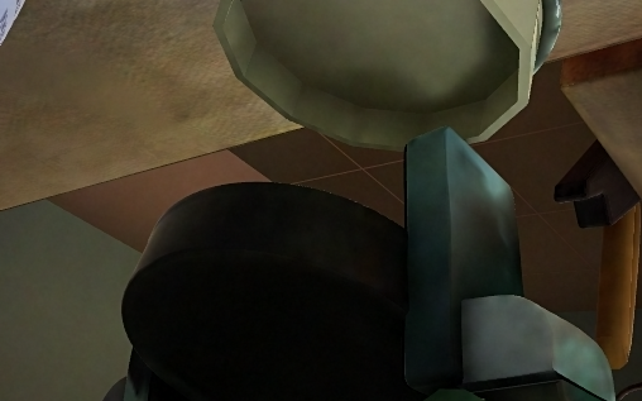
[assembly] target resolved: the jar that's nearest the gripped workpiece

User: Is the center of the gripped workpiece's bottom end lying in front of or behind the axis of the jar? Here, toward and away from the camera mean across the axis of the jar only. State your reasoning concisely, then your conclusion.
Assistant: Leading end at [301, 297], jar at [367, 64]
Gap along the axis ≈ 24.7 mm
Pushed straight on, it lands at [339, 163]
Its miss has a component of 101.6 px away from the viewer
Scale that way ≈ 3.52 px/mm
Offset = 101.6 / 3.52 = 28.9 mm
Answer: Behind
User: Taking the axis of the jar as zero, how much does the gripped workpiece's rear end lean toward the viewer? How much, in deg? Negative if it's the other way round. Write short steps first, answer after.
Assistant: If it were straight, the gripped workpiece would be seen about 71° from end-on
It's seen about 55° from end-on
Its rear end leans 71 - 55 = 16° toward the viewer, so its leading end points away from the viewer
Answer: 16
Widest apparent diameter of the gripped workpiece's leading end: 323 px
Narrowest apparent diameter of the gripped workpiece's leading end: 189 px
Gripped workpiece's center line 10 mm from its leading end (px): [284, 350]
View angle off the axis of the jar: 53 degrees
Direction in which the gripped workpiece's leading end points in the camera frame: [0.23, -0.71, 0.67]
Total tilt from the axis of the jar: 16 degrees
